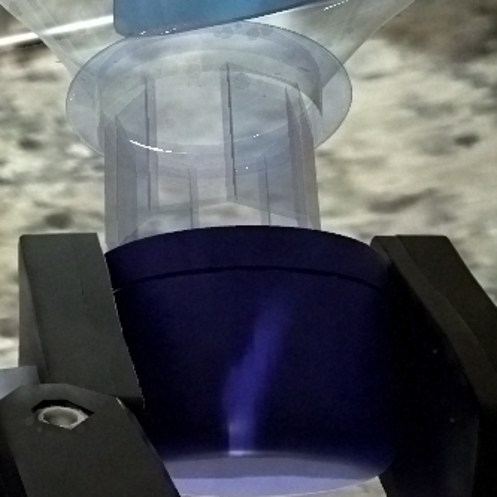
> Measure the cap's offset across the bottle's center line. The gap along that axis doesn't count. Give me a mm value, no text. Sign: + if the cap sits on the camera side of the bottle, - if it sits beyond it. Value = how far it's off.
14.3
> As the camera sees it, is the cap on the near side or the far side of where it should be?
the near side
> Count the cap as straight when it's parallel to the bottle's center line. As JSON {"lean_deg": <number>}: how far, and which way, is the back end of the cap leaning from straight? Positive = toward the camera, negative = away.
{"lean_deg": -10}
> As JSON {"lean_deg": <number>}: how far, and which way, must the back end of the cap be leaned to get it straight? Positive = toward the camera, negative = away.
{"lean_deg": 10}
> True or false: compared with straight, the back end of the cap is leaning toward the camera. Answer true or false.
false
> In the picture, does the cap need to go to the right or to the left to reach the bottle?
It needs to go to the left.
